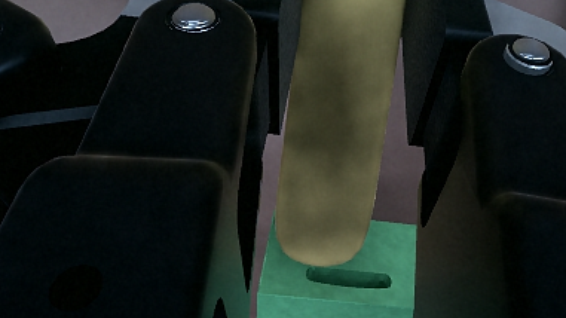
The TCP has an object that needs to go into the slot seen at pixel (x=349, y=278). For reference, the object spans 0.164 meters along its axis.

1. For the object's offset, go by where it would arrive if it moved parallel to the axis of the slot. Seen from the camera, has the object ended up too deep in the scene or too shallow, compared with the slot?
Too shallow
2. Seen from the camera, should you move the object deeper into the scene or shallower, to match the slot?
Deeper
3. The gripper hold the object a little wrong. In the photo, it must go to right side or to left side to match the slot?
Right side
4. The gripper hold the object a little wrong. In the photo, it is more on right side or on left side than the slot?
Left side
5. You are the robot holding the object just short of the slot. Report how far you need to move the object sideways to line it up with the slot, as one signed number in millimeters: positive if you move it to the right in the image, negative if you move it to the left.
+10.0 mm
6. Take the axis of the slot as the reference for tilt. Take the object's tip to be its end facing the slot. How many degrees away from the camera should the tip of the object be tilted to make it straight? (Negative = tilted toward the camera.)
6°
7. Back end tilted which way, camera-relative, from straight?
Away from the camera.
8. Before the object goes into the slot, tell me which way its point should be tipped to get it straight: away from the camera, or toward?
Away
